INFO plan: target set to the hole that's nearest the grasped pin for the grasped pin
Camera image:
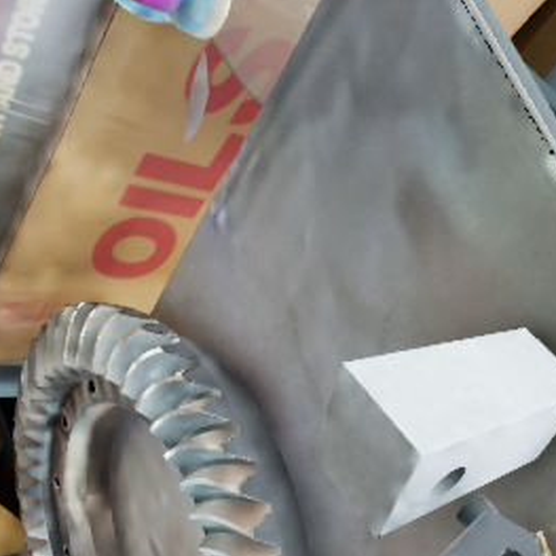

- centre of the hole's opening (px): [447, 483]
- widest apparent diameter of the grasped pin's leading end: 36 px
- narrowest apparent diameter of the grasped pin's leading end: 9 px
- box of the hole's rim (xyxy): [428, 466, 466, 499]
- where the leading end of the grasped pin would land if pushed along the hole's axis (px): [455, 490]
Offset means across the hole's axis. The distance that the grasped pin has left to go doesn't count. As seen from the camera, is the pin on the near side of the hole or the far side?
far
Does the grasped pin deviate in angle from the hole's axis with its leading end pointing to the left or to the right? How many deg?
0.9° left
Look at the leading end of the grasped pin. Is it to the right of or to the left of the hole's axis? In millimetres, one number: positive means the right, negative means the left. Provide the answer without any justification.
0.4
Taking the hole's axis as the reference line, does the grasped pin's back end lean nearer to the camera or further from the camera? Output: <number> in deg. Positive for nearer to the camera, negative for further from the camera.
0.6
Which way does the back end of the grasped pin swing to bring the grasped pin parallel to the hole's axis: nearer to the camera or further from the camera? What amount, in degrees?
0.6° further
